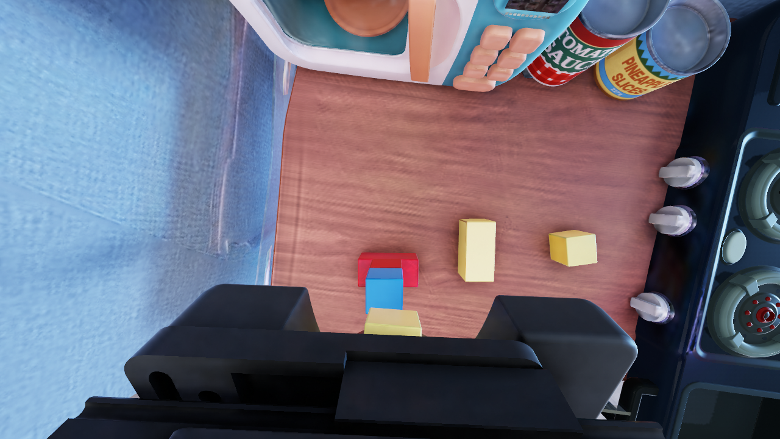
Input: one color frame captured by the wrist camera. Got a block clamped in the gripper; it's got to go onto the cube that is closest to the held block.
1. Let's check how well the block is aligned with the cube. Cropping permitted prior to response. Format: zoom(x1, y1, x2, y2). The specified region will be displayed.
zoom(320, 230, 470, 380)
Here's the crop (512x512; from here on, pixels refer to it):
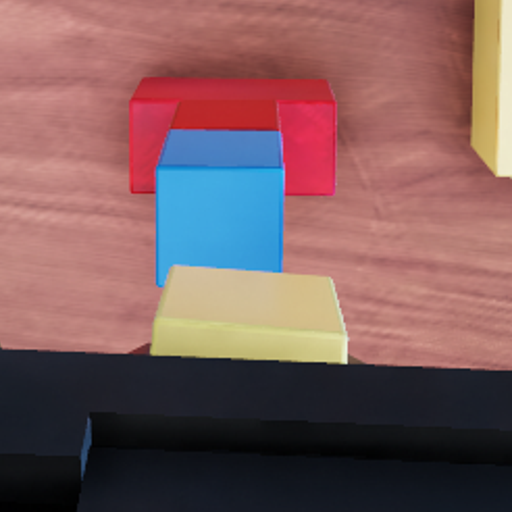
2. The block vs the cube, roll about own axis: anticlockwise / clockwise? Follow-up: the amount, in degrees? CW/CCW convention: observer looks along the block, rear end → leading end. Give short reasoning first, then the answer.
Across its leading end, its midline runs from (162, 342) to (327, 354)
Matched to the cube, that would run from (161, 346) to (327, 349)
So it's rolled about 3° clockwise
Answer: Clockwise, 3°
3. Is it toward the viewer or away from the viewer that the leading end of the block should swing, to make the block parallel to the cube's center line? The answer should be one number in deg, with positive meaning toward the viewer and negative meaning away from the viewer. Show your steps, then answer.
If it were straight, the block would be seen about 29° from end-on
It's seen about 21° from end-on
Its rear end leans 29 - 21 = 8° toward the viewer, so its leading end points away from the viewer
Answer: +8
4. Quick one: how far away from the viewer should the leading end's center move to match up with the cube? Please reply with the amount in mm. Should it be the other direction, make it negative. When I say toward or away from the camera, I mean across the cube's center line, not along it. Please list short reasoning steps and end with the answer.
Leading end at (244, 348), cube at (219, 228)
Gap along the axis ≈ 35.9 mm
Pushed straight on, it lands at (245, 263)
Its miss has a component of 33.0 px away from the viewer
Scale that way ≈ 4.27 px/mm
Offset = 33.0 / 4.27 = 7.7 mm
Answer: -7.7
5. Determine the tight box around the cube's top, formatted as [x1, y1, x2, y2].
[153, 165, 285, 291]
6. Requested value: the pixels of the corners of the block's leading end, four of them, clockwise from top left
(168, 263), (332, 275), (322, 434), (156, 421)
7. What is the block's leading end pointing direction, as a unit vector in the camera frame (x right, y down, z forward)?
[0.01, 0.06, 1.00]
